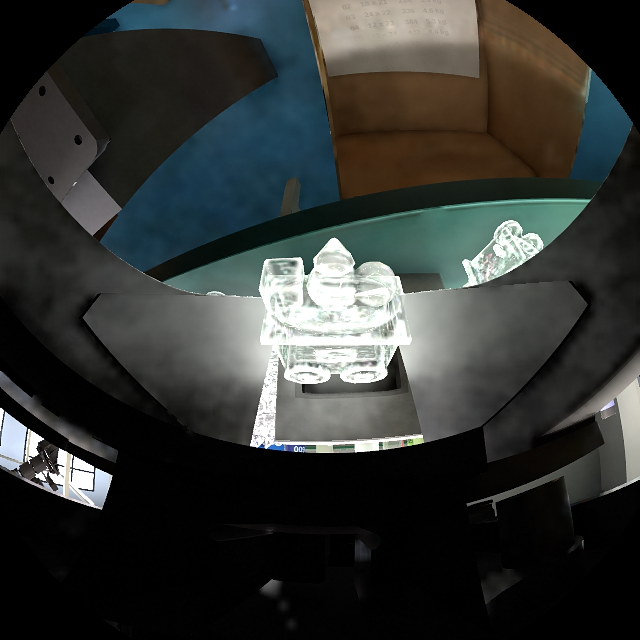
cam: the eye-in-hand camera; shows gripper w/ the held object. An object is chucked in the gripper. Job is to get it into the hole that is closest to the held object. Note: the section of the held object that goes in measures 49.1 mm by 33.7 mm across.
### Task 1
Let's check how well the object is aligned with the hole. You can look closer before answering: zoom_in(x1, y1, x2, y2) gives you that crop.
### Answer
zoom_in(230, 190, 490, 450)
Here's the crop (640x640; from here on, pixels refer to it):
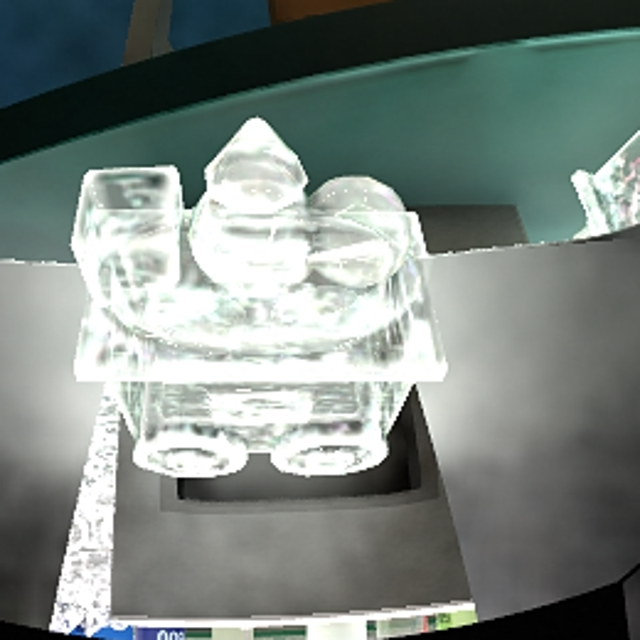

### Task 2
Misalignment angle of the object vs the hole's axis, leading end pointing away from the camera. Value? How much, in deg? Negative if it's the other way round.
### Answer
-1

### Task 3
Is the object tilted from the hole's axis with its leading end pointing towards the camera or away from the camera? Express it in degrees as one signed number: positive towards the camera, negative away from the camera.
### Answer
1

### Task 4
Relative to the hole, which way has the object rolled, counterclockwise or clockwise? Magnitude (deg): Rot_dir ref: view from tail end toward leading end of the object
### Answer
Clockwise, 1°

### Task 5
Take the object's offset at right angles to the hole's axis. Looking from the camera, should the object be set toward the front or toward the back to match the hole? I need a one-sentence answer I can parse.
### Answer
It should be set toward the front.

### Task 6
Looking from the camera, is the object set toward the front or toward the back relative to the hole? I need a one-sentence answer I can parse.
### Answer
It is set toward the back.
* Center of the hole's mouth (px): (296, 418)
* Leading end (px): (259, 406)
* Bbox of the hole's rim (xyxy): [176, 339, 423, 503]
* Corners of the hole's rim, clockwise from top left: (180, 349), (401, 339), (423, 491), (176, 503)
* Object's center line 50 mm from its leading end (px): (251, 266)
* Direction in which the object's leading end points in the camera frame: [0.08, 0.53, 0.85]
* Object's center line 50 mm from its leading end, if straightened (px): (251, 272)
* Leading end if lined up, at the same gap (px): (297, 411)
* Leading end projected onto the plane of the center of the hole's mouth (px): (259, 413)
